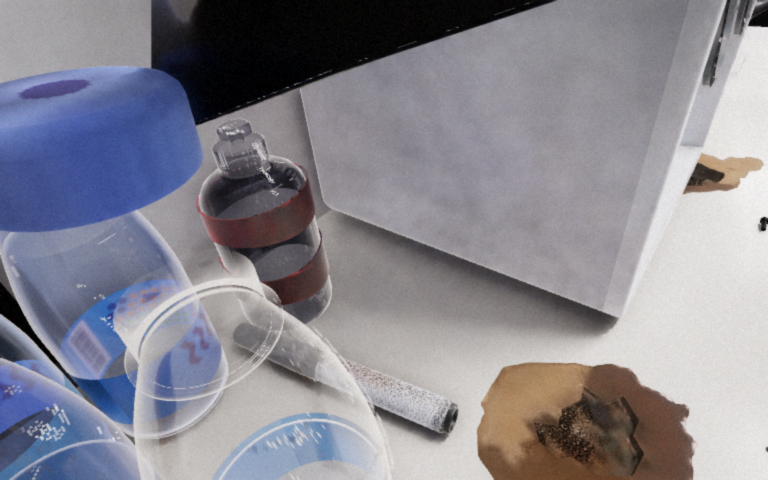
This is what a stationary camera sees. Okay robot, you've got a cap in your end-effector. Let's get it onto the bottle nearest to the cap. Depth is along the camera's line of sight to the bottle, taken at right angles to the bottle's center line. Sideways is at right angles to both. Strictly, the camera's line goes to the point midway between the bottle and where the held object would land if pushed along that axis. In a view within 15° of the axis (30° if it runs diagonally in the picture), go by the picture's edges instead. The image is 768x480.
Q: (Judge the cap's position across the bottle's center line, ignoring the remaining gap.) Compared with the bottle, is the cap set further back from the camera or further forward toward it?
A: Further forward

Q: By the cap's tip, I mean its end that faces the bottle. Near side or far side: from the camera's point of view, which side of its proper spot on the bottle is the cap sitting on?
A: Near side
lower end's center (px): [97, 175]
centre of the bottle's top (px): [205, 328]
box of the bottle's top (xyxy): [123, 277, 282, 396]
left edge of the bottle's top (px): [124, 371]
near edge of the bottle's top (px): [234, 379]
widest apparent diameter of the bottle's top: 169 px
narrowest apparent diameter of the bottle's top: 101 px
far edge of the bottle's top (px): [183, 289]
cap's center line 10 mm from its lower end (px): [67, 111]
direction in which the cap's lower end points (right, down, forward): [0.03, 0.81, 0.59]
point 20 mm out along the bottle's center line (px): [168, 255]
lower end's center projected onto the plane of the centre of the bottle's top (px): [189, 340]
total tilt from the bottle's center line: 4°
